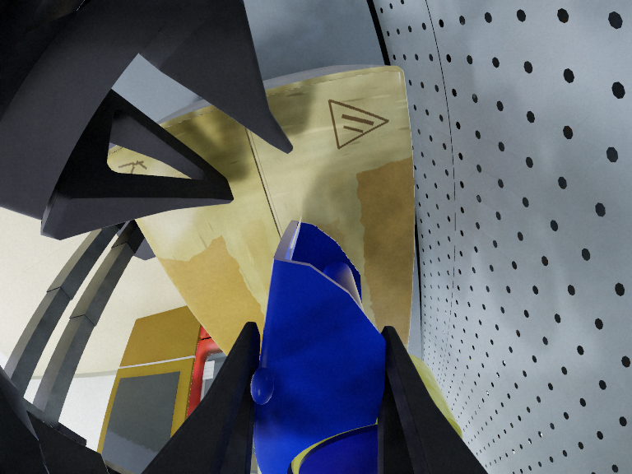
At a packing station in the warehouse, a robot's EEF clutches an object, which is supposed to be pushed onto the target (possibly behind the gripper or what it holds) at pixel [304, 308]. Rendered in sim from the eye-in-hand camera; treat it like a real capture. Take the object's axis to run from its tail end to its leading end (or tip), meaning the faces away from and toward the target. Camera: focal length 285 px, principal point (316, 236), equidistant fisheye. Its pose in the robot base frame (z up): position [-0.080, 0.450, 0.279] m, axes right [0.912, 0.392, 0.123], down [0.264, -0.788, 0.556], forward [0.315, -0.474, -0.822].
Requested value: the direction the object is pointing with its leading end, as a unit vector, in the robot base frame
[0.25, -0.27, -0.93]
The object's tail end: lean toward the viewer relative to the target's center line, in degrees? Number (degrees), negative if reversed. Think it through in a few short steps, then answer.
If it were straight, the object would be seen about 59° from end-on
It's seen about 38° from end-on
Its tail end leans 59 - 38 = 21° toward the viewer, so its leading end points away from the viewer
=> 21
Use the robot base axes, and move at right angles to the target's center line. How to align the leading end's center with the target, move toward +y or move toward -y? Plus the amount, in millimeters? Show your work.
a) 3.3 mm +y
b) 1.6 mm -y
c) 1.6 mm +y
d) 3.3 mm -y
Move to the right ≈ 0.0 mm, along [0.89, 0.45, 0.00]
Move away from the viewer ≈ -1.8 mm, along [0.45, -0.89, 0.00]
y: 0.0 × 0.45 + -1.8 × -0.89 = 1.6 mm
=> c
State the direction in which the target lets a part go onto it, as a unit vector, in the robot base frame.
[0.00, 0.00, -1.00]
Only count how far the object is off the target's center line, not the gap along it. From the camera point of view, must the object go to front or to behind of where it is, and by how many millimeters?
To front, 1.8 mm
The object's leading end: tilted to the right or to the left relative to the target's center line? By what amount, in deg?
Right, 6 deg
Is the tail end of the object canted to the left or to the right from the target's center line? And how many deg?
Left, 6 deg
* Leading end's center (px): (311, 358)
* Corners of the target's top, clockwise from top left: (102, 156), (406, 71), (406, 369), (262, 399)
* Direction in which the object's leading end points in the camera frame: [0.00, -0.24, 0.97]
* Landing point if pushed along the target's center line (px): (305, 310)
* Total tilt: 21 deg
